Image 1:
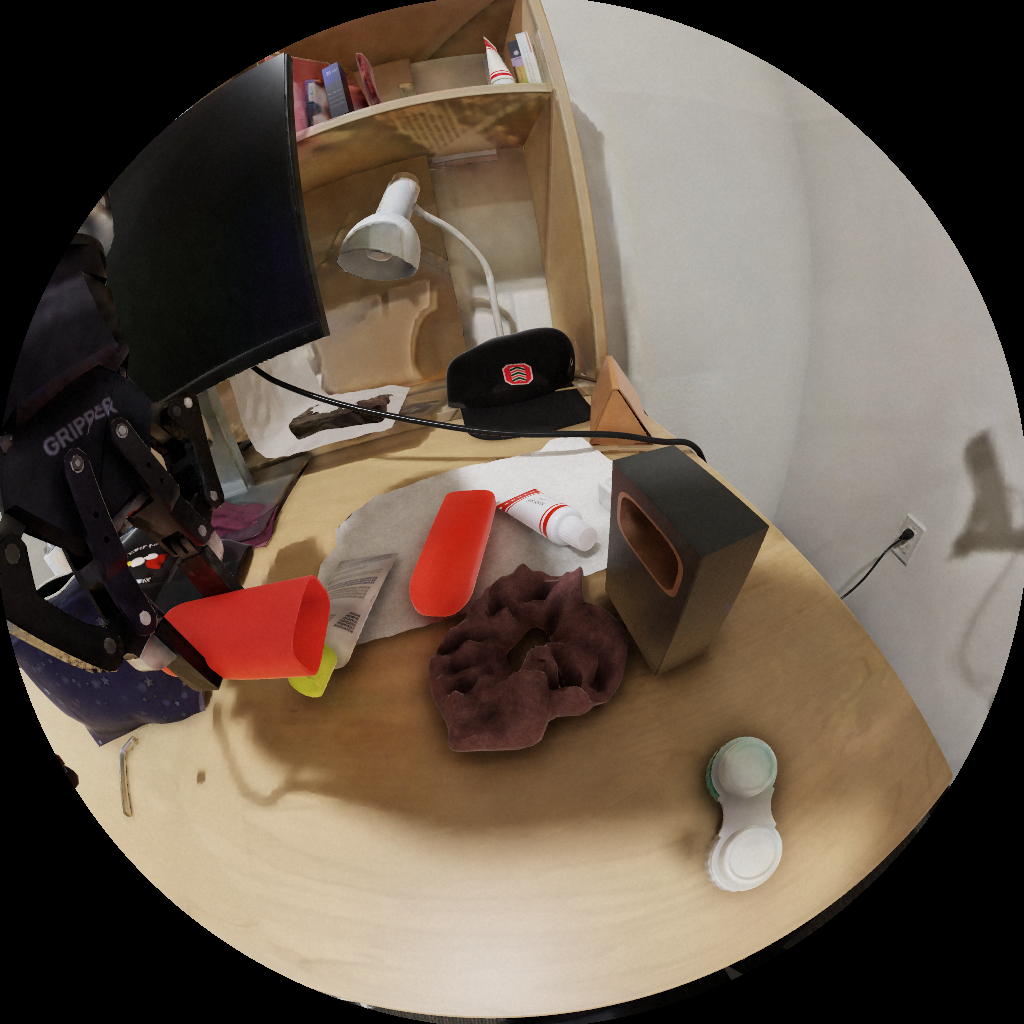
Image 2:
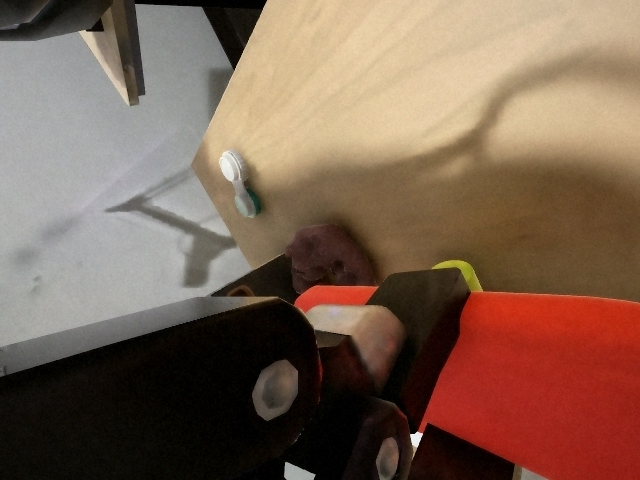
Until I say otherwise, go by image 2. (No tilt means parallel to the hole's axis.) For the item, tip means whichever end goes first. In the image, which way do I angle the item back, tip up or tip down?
Tip down

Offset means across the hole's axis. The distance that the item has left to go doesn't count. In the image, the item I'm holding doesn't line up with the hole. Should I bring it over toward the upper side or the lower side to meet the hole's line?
upper

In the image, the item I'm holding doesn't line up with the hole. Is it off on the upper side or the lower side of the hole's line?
lower

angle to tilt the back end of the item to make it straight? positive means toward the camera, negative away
+4°
